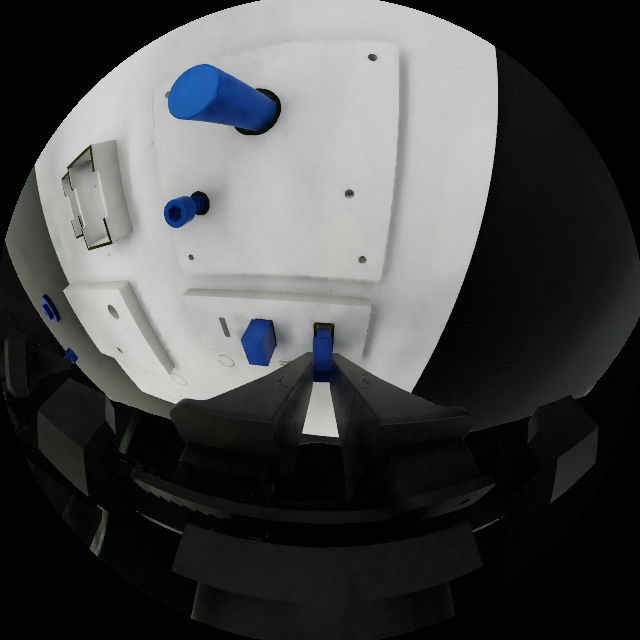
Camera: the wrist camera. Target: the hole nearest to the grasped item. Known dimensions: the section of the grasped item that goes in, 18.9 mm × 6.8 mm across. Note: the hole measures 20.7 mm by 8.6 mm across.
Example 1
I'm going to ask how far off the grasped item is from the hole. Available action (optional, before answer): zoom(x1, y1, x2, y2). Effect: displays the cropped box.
zoom(270, 290, 370, 390)
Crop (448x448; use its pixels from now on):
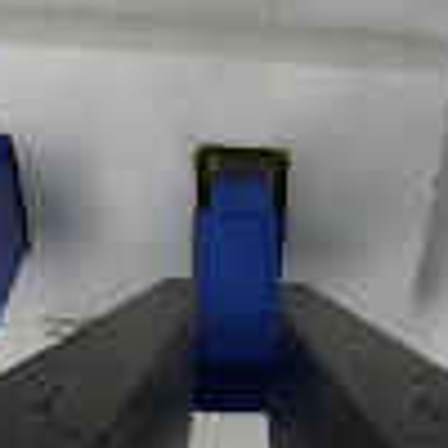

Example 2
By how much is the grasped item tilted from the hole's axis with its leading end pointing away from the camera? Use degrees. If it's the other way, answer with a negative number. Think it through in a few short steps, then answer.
If it were straight, the grasped item would be seen about 46° from end-on
It's seen about 43° from end-on
Its back end leans 46 - 43 = 3° nearer to the camera, so its leading end points further from the camera
=> 3

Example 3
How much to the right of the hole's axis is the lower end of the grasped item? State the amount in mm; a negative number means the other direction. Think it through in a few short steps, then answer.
Leading end at (235, 227), hole at (240, 216)
Gap along the axis ≈ 2.3 mm
Pushed straight in, it lands at (237, 214)
Its miss has a component of 3.1 px to the left
Scale that way ≈ 7.61 px/mm
Offset = 3.1 / 7.61 = 0.4 mm
=> -0.4

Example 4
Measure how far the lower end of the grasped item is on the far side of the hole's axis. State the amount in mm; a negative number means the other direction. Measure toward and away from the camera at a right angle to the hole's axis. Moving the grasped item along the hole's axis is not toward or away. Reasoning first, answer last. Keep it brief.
Leading end at (235, 227), hole at (240, 216)
Gap along the axis ≈ 2.3 mm
Pushed straight in, it lands at (237, 214)
Its miss has a component of 0.7 px nearer to the camera
Scale that way ≈ 5.36 px/mm
Offset = 0.7 / 5.36 = 0.1 mm
=> -0.1
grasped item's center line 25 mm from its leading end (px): (232, 378)
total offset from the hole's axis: 0.4 mm
